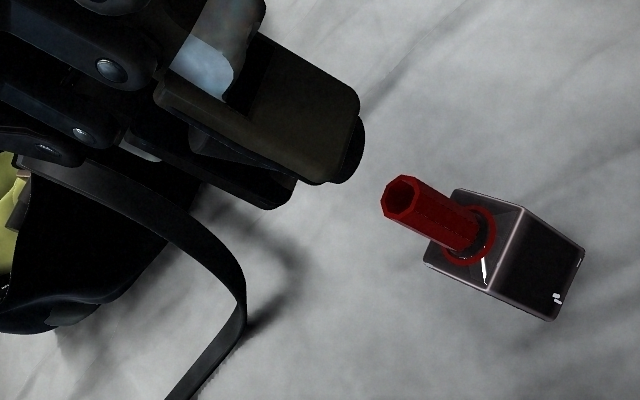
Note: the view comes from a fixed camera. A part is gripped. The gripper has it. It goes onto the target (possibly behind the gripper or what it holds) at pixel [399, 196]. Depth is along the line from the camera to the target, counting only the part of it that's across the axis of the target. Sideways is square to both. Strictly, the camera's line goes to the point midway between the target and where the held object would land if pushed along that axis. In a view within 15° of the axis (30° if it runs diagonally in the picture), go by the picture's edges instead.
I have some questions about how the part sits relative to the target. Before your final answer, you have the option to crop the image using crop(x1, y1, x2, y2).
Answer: crop(310, 90, 500, 280)
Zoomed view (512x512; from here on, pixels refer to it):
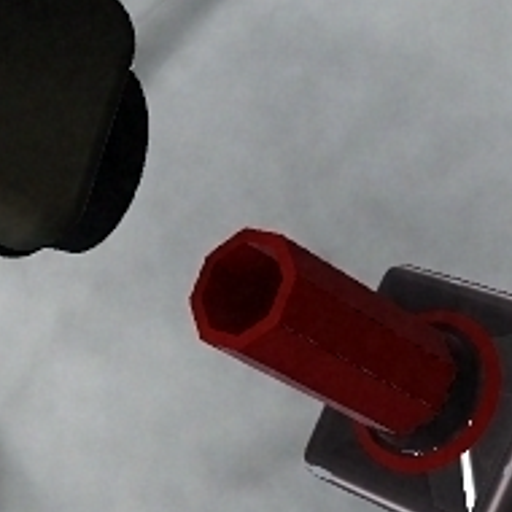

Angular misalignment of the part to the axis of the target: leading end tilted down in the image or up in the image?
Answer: Up

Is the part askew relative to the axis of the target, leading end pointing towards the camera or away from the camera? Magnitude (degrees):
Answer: Towards, 6°
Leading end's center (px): [93, 158]
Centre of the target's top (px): [241, 287]
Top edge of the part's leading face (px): [124, 64]
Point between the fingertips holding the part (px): [7, 186]
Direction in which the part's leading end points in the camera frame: [0.85, 0.17, 0.49]
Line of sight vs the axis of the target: 45°
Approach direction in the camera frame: [0.71, 0.34, 0.62]

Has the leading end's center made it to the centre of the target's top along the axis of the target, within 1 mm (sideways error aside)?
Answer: No
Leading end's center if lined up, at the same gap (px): [76, 196]
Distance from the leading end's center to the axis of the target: 3.6 mm
